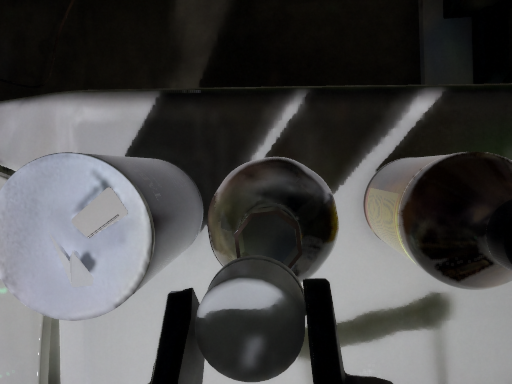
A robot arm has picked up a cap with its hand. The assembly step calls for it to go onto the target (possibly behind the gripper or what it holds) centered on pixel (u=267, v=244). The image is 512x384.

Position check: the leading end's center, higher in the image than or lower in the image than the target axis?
Lower

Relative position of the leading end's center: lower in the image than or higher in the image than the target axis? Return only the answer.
Lower

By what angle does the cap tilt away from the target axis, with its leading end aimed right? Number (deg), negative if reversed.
1

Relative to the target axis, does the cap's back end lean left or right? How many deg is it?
Left, 1°

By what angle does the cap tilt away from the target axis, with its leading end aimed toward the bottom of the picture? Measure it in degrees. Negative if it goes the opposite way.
-3

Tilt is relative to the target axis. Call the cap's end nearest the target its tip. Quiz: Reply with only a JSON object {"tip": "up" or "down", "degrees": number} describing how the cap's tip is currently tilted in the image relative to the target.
{"tip": "up", "degrees": 3}
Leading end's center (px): (255, 303)
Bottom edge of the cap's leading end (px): (256, 351)
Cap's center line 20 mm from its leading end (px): (250, 330)
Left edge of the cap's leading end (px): (206, 302)
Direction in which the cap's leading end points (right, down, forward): [0.08, -0.10, 0.99]
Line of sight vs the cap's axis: 21°
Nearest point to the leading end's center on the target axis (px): (264, 258)
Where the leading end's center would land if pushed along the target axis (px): (260, 283)
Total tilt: 3°
